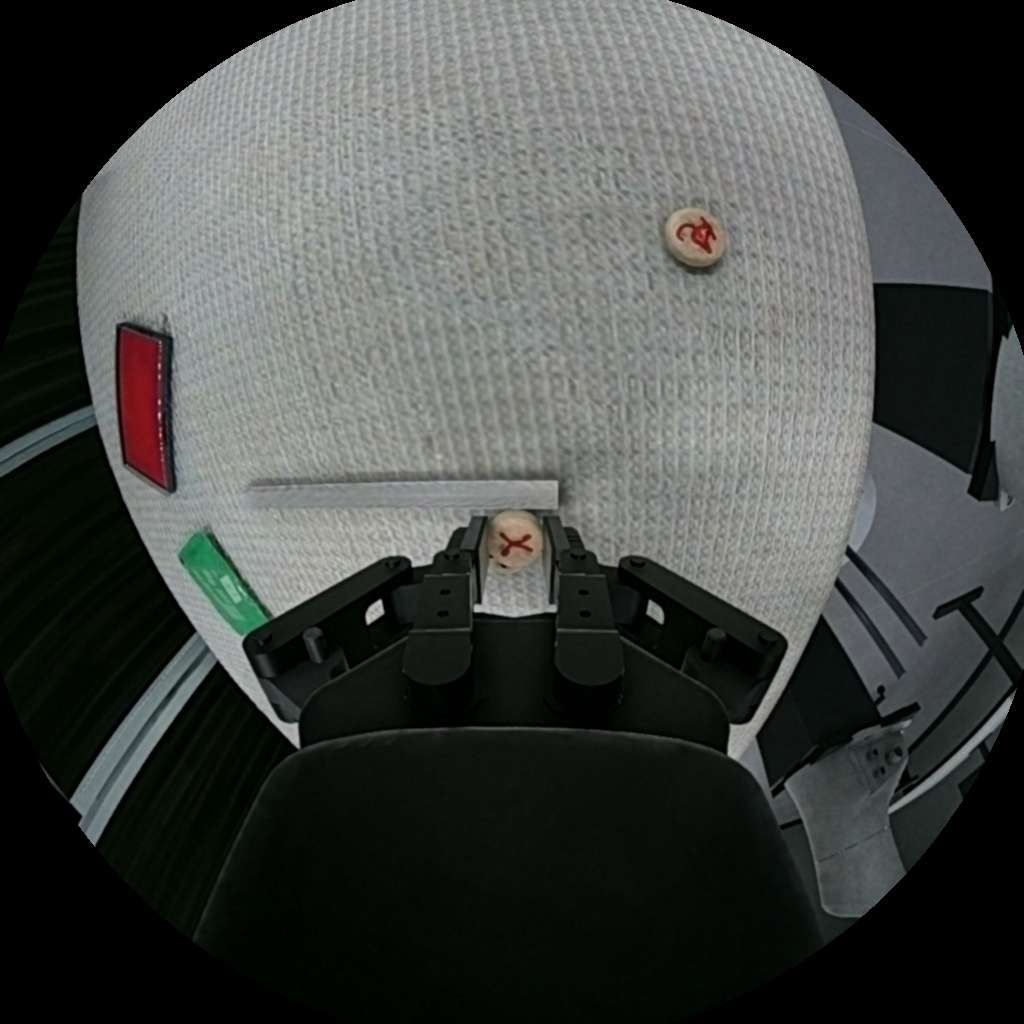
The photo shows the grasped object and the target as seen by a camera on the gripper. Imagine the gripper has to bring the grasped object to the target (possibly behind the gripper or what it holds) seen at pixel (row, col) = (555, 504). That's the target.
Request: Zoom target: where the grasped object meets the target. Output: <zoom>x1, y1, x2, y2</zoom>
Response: <zoom>420, 460, 600, 640</zoom>
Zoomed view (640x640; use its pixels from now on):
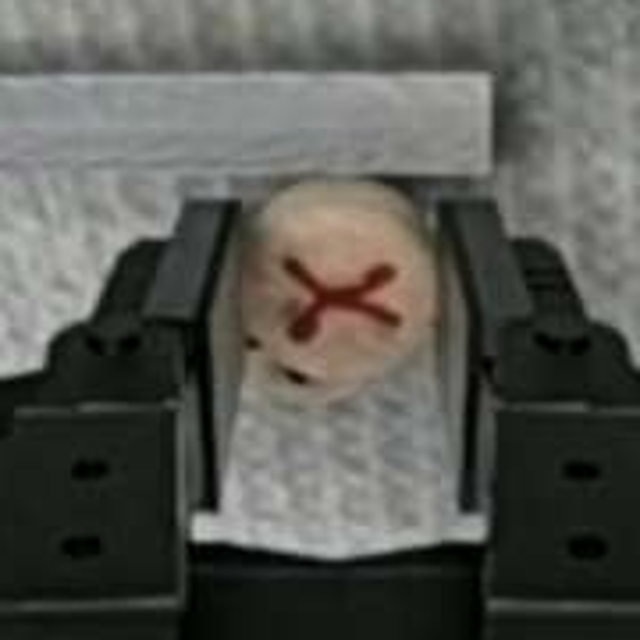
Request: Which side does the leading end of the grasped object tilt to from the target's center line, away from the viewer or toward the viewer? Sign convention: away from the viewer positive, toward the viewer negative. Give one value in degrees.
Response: 6
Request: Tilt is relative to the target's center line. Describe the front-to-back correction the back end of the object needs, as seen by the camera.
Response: Leaning away from the camera
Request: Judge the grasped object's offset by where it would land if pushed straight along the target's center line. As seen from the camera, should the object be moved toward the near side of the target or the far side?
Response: far
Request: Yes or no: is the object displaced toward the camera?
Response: Yes
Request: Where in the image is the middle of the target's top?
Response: (299, 338)
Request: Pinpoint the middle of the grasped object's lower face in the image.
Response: (340, 257)
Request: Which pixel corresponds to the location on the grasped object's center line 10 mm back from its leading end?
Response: (339, 295)
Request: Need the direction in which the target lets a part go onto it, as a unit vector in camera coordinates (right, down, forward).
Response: [0.12, -0.46, 0.88]
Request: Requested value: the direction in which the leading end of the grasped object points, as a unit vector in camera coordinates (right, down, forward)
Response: [0.01, -0.39, 0.92]
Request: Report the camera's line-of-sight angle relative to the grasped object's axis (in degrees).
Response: 26
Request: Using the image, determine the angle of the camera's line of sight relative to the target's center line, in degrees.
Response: 35
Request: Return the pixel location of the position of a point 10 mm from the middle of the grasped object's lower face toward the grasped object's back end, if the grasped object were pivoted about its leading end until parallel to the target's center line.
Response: (330, 300)
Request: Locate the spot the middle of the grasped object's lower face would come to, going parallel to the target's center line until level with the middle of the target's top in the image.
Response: (344, 239)
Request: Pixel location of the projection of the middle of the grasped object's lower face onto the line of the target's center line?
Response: (294, 358)
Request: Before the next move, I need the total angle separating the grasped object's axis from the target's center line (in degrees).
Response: 8
